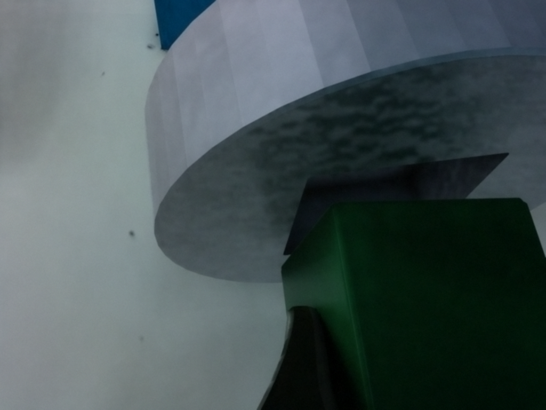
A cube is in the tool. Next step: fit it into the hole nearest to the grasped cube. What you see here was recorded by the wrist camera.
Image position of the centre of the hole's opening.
[381, 211]
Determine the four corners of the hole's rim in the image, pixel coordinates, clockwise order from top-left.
[308, 176], [511, 152], [429, 233], [282, 255]
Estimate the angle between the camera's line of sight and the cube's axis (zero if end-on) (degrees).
73
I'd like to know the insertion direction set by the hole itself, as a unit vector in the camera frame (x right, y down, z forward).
[-0.19, -0.89, 0.42]
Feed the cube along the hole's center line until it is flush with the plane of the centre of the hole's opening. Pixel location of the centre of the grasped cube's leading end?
[378, 205]
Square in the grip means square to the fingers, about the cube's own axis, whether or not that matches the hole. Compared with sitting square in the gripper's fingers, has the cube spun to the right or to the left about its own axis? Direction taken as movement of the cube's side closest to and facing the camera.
right
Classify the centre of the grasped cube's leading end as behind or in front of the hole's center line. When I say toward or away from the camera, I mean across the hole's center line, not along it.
in front
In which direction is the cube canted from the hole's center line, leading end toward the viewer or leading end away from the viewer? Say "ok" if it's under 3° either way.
ok
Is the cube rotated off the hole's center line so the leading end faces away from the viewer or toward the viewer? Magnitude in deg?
1° toward
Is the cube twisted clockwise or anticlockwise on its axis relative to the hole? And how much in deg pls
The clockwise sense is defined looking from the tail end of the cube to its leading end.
6° clockwise
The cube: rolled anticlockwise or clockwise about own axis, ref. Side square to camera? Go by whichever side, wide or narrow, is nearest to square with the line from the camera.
clockwise
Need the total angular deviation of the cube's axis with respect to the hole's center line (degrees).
5
